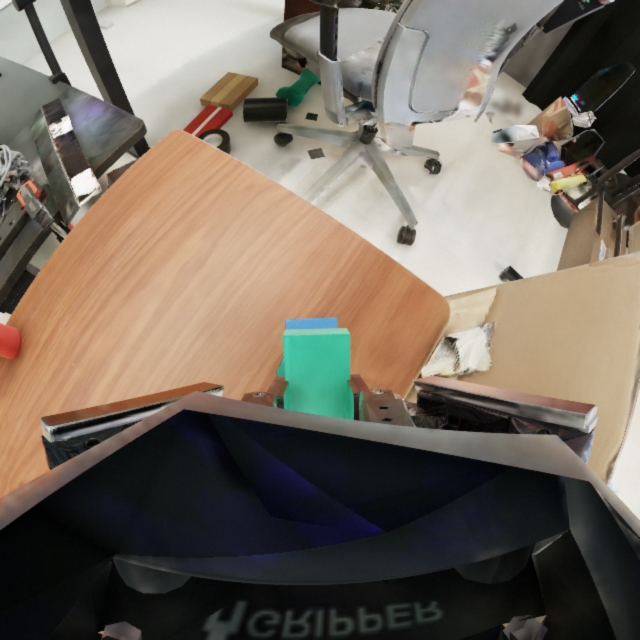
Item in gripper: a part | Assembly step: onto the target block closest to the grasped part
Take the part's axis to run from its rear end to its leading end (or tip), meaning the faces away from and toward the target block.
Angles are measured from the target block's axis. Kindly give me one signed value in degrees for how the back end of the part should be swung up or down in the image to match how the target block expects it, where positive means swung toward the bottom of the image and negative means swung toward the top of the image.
-21°

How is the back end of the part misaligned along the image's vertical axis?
Tilted down

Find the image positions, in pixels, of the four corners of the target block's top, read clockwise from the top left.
(284, 318), (337, 316), (344, 425), (289, 429)

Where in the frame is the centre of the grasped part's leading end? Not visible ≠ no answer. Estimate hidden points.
(317, 391)

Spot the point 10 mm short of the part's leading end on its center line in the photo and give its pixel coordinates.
(317, 399)

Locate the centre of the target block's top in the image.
(314, 372)

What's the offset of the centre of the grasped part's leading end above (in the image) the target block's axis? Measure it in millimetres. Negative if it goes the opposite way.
-11

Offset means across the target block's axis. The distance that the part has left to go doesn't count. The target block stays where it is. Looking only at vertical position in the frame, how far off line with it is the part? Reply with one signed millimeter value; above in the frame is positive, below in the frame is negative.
-11 mm

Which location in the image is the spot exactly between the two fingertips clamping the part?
(318, 396)

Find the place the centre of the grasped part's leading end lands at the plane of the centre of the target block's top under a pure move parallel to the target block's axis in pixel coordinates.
(314, 391)

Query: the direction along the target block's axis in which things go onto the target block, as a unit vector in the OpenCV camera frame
[-0.11, 0.23, 0.97]

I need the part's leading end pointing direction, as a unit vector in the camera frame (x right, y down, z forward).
[-0.01, -0.14, 0.99]
